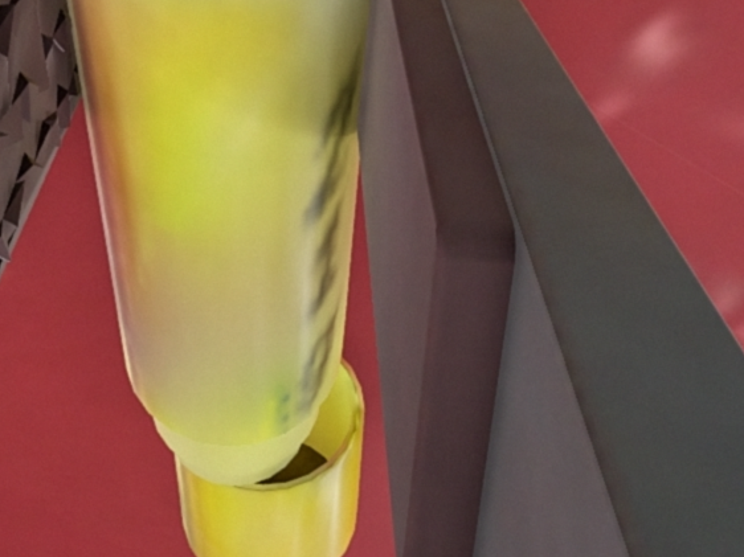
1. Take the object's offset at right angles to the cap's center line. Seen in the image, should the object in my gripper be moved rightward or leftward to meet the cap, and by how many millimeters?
Rightward, 3.8 mm
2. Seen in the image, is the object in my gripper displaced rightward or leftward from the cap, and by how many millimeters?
Leftward, 3.8 mm
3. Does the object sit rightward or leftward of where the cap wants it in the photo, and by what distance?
Leftward, 3.8 mm
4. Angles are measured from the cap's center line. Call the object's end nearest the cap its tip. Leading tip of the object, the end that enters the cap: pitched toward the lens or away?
Away
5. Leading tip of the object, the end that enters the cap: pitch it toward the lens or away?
Toward the lens
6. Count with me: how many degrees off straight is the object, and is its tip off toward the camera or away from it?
5 degrees, away from the camera.
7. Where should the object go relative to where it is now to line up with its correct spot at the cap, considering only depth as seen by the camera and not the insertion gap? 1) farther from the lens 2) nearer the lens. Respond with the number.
1
